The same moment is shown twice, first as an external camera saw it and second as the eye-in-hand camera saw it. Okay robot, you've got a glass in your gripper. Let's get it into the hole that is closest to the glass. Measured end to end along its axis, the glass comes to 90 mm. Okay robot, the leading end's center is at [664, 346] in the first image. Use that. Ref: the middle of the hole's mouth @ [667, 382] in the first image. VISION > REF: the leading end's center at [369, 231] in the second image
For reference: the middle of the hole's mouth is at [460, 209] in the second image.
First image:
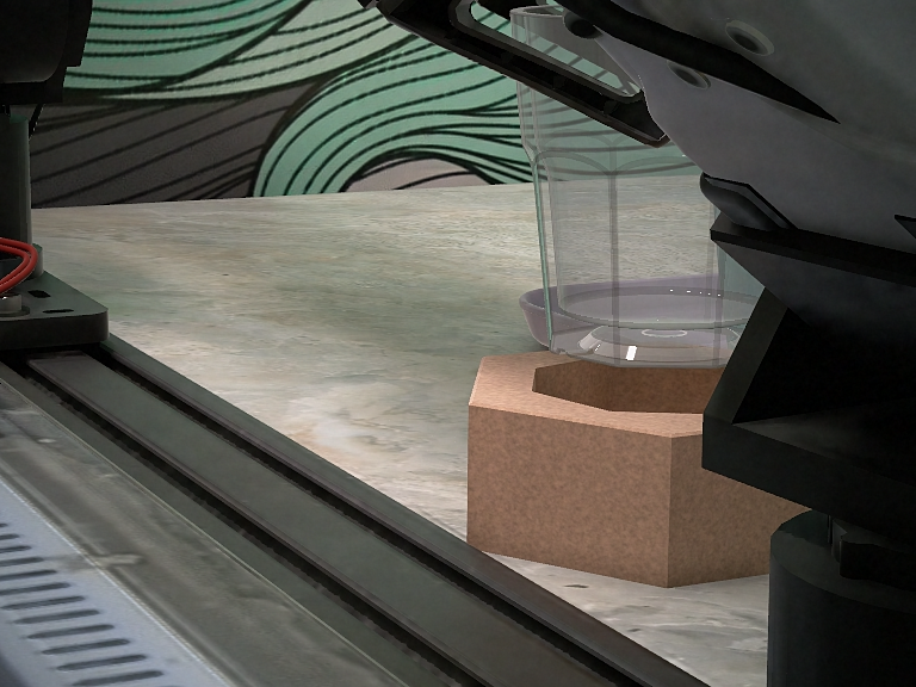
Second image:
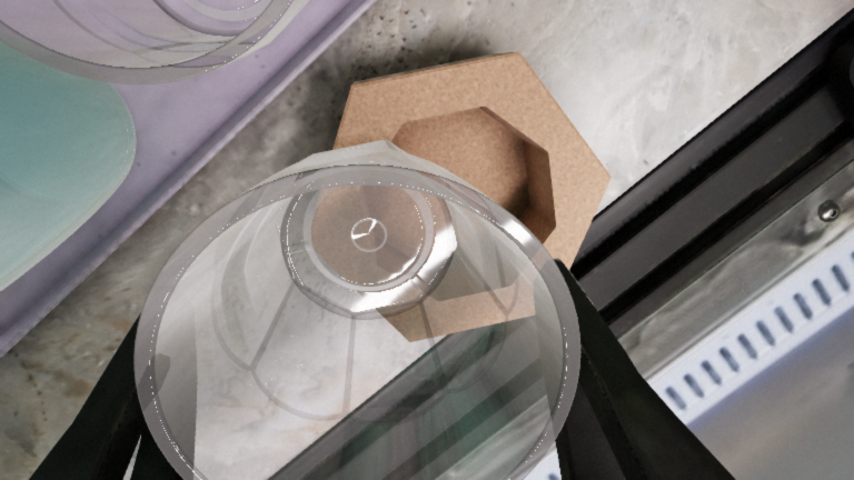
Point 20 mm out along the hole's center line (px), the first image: [669, 306]
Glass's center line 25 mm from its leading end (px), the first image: [665, 255]
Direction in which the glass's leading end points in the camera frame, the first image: [0.00, 0.98, 0.20]
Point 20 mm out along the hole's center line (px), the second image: [470, 225]
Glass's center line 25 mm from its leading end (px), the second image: [369, 257]
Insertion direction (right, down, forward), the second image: [-0.10, -0.32, 0.94]
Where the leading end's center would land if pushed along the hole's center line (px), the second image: [369, 229]
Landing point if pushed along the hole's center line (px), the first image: [663, 356]
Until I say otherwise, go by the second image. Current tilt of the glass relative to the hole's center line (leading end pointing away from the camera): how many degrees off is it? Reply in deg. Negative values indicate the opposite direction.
-1
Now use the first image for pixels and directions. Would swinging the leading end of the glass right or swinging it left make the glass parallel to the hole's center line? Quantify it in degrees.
1° left
